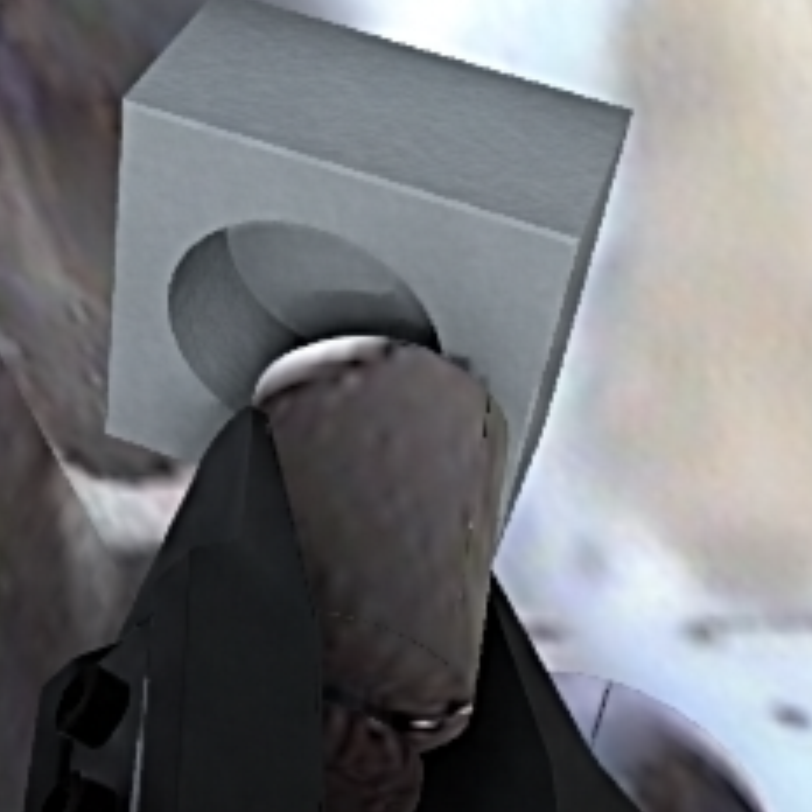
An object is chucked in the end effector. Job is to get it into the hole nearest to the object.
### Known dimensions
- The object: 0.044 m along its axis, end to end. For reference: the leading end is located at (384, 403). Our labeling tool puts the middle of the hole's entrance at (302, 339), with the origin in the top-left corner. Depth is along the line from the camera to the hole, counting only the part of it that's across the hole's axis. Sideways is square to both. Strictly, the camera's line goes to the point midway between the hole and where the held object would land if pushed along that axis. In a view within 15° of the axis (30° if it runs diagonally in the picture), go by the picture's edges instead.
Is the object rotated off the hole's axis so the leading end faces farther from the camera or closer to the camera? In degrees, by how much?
6.9° closer
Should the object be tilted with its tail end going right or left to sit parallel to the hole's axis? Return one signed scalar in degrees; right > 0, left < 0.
-11.6
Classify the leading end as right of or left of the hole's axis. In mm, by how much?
10.8 mm right
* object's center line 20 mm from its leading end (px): (349, 564)
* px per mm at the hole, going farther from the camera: 6.9
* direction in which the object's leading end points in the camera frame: [0.19, -0.72, 0.66]
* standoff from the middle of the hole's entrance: 4.7 mm
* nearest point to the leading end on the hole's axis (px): (286, 366)
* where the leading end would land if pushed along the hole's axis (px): (398, 376)
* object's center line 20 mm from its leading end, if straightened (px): (319, 534)
